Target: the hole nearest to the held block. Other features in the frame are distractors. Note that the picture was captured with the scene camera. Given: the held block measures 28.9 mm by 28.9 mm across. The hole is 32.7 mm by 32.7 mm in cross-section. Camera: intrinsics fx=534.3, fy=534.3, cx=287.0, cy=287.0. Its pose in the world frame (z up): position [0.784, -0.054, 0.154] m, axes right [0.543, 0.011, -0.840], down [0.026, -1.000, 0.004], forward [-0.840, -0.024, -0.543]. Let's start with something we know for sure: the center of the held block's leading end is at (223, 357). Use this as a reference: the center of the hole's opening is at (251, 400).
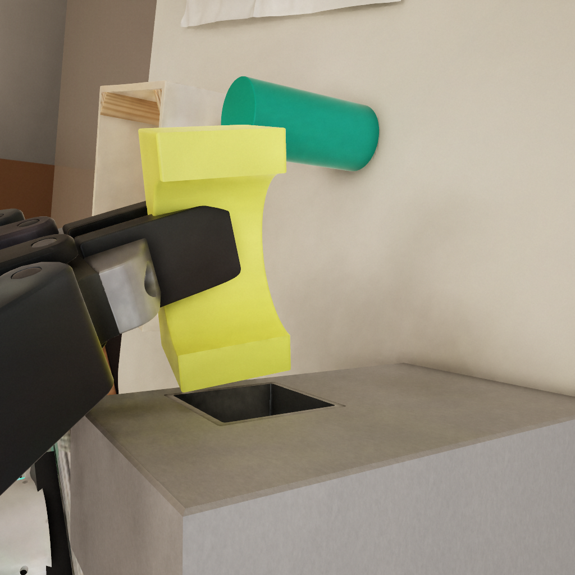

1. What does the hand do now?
Tilt the held block's tail end 3.5° right and 17.3° away from the camera, pivoting on its leading end. Twist it 10.9° counterclockwise, as seen from its tail end. Move the held block 7.9 mm right and 1.9 mm towards the camera. Then push it straight in.
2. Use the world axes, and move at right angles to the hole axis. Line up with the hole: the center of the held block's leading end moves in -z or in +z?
-z
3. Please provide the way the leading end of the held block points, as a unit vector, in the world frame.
[-0.24, -0.95, -0.19]
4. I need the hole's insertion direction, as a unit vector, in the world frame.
[0.00, -1.00, 0.00]
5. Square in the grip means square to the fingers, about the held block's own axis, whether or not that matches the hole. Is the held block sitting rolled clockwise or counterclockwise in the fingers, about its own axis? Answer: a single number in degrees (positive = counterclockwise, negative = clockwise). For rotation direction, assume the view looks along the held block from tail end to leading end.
-10.6
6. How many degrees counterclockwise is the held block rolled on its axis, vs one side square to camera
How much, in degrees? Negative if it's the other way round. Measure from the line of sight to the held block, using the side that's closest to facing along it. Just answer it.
13.7
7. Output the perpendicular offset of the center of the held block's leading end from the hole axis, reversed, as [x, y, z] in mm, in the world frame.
[5.3, 0.0, -6.1]
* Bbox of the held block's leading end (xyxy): [161, 329, 291, 393]
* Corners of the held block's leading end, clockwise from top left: (161, 346), (256, 329), (291, 369), (181, 393)
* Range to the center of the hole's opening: 14.9 cm
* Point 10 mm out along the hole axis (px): (252, 363)
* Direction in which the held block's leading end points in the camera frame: [0.02, 0.95, 0.32]
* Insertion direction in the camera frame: [-0.01, 1.00, 0.02]
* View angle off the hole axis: 76.7°
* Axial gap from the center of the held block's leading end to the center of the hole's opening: 11.4 mm
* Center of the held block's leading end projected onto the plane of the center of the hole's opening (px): (222, 398)
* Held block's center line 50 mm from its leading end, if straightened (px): (224, 174)
